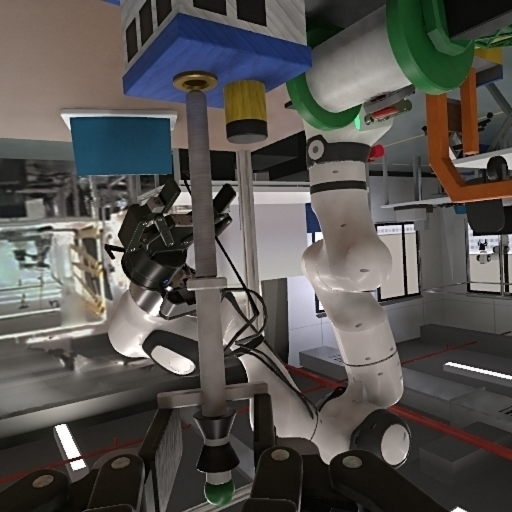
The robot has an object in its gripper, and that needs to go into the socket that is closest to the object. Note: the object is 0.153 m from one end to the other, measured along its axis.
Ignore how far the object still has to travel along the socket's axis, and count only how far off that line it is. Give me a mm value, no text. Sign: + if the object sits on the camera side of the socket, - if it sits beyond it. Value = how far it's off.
-2.4
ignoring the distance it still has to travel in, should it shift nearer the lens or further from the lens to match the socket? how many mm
nearer the lens, 2.4 mm
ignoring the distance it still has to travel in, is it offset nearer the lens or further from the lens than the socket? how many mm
further from the lens, 2.4 mm
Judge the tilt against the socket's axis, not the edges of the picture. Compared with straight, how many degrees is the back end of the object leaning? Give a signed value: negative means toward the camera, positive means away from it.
-7°
